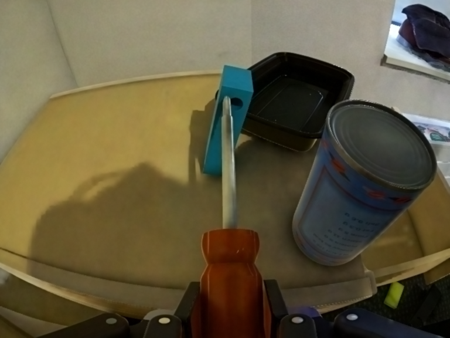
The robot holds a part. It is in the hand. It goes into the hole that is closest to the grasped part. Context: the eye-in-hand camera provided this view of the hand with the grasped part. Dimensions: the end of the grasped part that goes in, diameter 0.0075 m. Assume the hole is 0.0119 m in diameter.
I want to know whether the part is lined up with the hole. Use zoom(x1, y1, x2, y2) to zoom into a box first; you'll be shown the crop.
zoom(170, 50, 270, 150)
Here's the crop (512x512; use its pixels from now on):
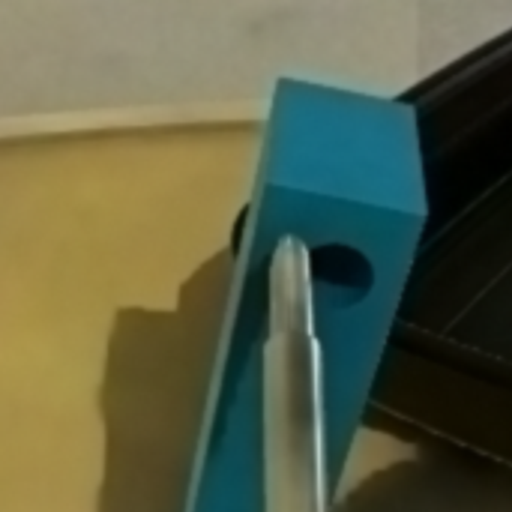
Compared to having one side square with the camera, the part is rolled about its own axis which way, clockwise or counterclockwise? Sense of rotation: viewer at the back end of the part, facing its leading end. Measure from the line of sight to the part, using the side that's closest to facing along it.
clockwise
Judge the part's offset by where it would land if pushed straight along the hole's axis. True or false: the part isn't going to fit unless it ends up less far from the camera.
False
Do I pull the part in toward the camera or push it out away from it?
Push it out away from the camera, 9.3 mm.
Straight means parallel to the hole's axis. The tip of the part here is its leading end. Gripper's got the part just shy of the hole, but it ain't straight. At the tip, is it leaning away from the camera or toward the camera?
Toward
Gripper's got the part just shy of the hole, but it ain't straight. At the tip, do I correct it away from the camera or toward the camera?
Away
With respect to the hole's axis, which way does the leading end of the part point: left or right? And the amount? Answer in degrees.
left, 4 degrees
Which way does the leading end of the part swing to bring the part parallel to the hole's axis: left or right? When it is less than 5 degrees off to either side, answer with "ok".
ok
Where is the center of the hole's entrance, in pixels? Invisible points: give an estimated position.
x=334, y=276
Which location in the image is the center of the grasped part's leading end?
x=288, y=235
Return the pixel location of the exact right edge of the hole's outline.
x=373, y=278
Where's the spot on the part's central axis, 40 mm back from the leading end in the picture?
x=295, y=456
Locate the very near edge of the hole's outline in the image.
x=336, y=243
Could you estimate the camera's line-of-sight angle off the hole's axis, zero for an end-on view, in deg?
33 degrees
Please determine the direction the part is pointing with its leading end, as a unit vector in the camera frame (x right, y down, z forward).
[-0.02, -0.87, 0.49]
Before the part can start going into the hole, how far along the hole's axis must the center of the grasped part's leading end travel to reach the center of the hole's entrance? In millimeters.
3.8 mm
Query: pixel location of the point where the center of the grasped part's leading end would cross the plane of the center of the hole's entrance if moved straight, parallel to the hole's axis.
x=289, y=222
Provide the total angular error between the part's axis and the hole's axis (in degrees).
12 degrees
